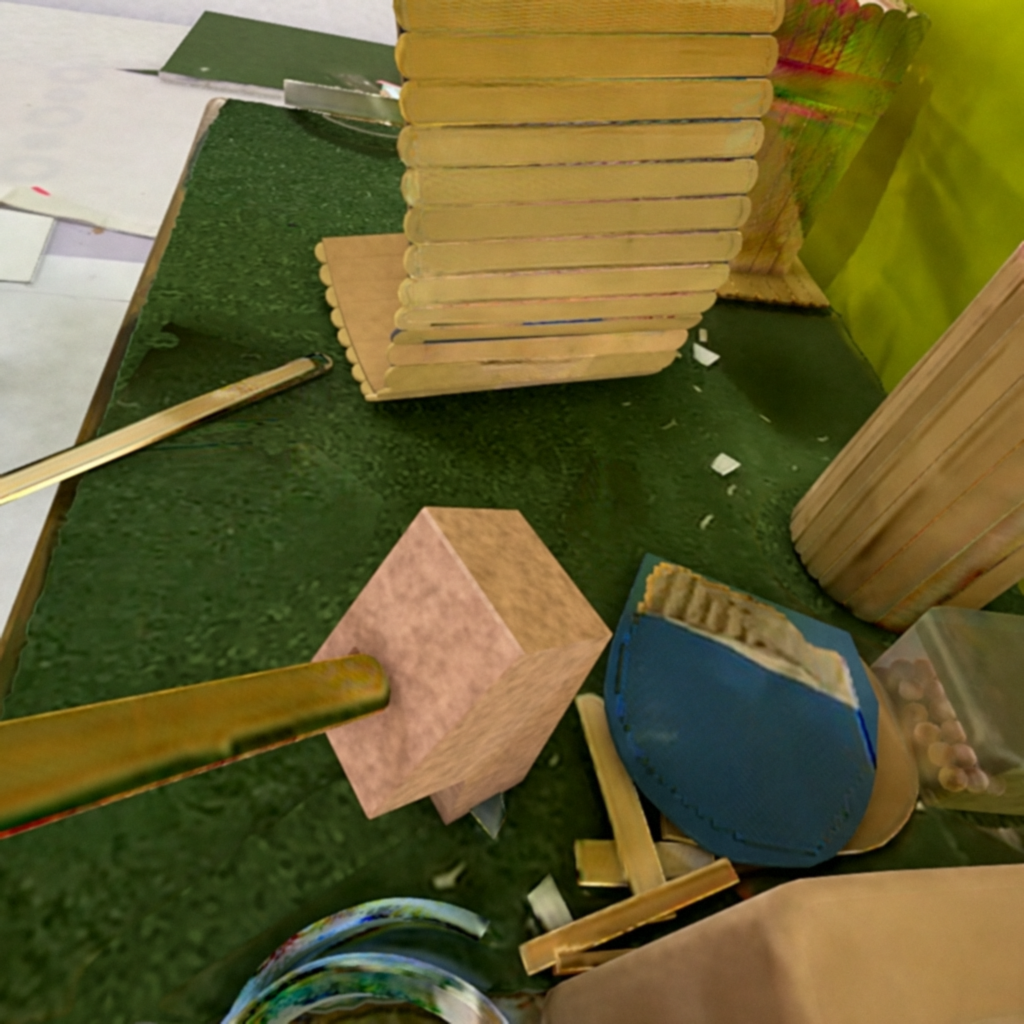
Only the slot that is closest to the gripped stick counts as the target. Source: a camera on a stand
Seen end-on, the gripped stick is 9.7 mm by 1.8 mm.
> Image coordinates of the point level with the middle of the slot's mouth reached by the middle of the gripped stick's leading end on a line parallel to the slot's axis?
[397, 676]
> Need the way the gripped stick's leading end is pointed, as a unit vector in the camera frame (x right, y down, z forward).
[0.42, 0.06, 0.90]
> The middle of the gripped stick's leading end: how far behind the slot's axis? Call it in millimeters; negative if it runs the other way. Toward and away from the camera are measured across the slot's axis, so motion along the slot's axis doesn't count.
-8.1
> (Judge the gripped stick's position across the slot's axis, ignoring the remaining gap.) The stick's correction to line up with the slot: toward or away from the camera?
Away
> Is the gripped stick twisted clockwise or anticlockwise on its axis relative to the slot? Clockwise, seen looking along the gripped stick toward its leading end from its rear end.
Clockwise
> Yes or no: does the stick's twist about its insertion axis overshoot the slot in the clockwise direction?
Yes
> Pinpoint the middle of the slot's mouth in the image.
[365, 677]
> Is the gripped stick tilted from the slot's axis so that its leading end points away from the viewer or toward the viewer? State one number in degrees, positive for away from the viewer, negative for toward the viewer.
13
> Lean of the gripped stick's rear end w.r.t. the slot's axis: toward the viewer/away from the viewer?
Toward
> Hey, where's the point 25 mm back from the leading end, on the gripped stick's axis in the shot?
[271, 708]
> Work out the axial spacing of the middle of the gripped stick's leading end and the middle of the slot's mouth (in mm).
2.7 mm
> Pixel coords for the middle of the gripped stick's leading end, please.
[385, 679]
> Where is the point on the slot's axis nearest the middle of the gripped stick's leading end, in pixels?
[352, 679]
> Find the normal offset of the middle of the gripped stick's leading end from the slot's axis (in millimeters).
8.2 mm
